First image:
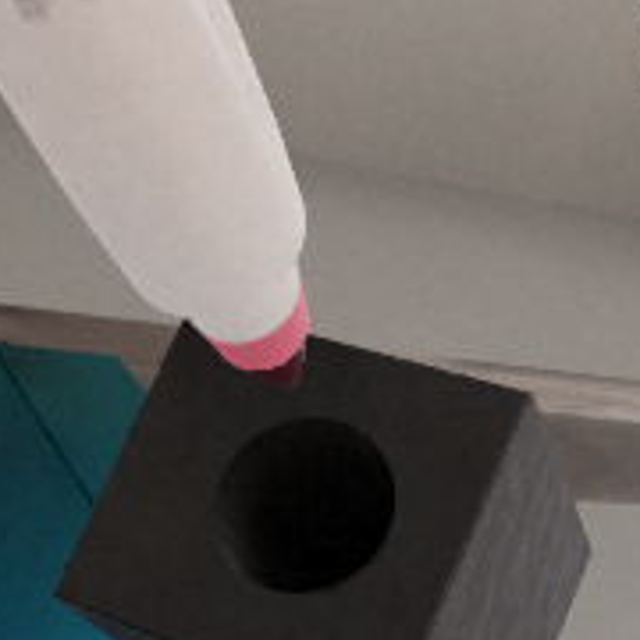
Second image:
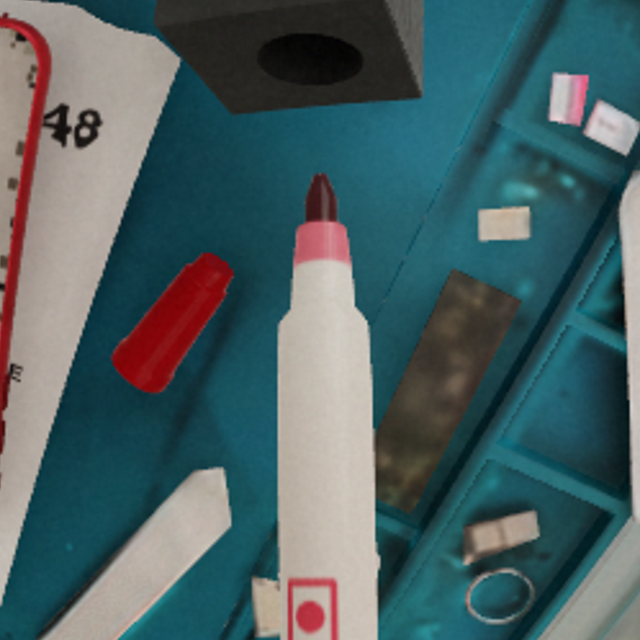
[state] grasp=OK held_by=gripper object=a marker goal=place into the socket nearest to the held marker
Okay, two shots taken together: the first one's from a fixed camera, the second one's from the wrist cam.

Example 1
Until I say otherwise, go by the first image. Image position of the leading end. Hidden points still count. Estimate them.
(287, 378)

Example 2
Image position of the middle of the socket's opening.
(302, 503)

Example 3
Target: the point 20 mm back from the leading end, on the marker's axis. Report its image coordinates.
(219, 247)

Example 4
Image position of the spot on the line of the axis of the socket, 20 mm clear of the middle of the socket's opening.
(228, 411)

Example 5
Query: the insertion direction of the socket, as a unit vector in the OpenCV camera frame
[0.42, 0.39, 0.82]

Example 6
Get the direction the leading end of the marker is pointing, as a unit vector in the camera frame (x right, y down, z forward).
[0.36, 0.38, 0.85]

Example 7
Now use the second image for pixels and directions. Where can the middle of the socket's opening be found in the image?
(310, 60)

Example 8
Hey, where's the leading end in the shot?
(320, 172)

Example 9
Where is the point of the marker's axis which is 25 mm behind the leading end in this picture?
(323, 349)

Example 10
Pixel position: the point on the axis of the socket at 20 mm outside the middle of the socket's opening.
(303, 181)

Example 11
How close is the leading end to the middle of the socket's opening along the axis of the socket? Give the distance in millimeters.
20.5 mm

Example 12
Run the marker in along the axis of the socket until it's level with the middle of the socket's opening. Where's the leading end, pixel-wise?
(326, 46)

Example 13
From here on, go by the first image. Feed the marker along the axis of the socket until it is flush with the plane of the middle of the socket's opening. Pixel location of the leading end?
(356, 477)

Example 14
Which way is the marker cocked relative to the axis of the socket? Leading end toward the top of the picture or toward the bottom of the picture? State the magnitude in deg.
1.0° up

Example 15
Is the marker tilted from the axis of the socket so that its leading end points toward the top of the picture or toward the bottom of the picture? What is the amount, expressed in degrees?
1.0° up

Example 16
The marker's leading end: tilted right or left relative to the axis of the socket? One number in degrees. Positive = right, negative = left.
-4.0

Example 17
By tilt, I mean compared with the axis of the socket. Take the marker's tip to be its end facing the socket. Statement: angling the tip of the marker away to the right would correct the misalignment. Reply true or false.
true

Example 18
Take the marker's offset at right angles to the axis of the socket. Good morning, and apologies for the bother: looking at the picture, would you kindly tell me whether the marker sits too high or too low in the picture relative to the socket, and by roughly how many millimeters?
Too high, by 1.6 mm
